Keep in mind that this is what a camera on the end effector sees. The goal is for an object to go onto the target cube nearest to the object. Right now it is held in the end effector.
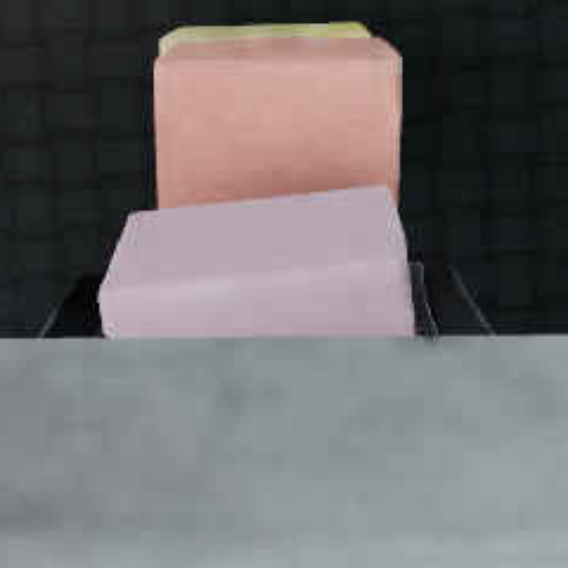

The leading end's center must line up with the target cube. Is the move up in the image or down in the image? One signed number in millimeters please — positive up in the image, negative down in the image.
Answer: 16
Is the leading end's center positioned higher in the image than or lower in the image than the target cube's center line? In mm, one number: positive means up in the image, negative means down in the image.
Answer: -16
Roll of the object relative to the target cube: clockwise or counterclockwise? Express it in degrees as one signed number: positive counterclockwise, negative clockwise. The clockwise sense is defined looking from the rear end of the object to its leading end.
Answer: 5.2
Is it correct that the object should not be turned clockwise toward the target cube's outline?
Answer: No
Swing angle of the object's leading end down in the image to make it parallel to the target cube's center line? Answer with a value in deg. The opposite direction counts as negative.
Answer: 3.8
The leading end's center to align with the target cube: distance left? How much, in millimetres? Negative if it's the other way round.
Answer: 0
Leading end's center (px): (272, 320)
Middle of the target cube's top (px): (278, 179)
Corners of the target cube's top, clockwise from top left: (151, 59), (401, 52), (402, 298), (160, 301)
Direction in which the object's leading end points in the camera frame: [0.06, -0.25, 0.97]
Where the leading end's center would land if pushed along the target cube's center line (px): (274, 293)
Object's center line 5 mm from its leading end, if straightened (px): (271, 331)
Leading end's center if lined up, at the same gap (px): (276, 198)
